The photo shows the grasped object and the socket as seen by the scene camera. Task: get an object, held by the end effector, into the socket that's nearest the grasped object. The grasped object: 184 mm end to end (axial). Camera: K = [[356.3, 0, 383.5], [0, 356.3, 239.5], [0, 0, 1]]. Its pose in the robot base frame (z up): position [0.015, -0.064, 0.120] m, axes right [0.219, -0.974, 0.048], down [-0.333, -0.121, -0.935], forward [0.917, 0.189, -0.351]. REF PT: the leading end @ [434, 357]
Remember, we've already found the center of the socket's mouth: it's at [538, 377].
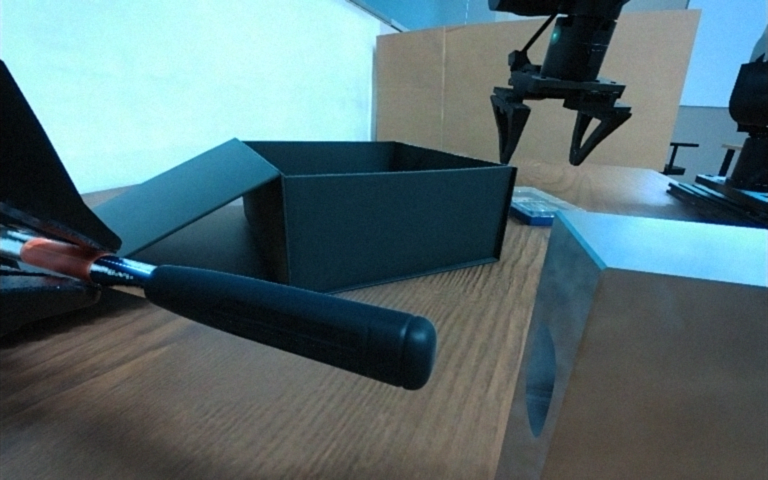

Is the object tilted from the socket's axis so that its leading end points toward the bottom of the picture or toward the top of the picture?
Down
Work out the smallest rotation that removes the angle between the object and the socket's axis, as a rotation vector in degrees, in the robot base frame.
[1, 0, 8]
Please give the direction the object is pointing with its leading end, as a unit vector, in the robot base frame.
[-0.14, -0.99, 0.02]
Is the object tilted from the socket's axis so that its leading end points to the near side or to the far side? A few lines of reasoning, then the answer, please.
Leading end at [434, 357]
50 mm back along its center line: [248, 308]
If it were straight, that would be at [229, 320]
The difference has a component of 13.0 px to the far side
At about 2.12 px/mm, that's 13.0 / 2.12 = 6.1 mm
Its back end leans asin(6.1 / 50) = 7° that way, so its leading end points to the near side
So: Near side
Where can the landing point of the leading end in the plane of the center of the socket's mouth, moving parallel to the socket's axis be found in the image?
[538, 376]
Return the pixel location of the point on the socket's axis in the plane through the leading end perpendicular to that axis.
[434, 358]
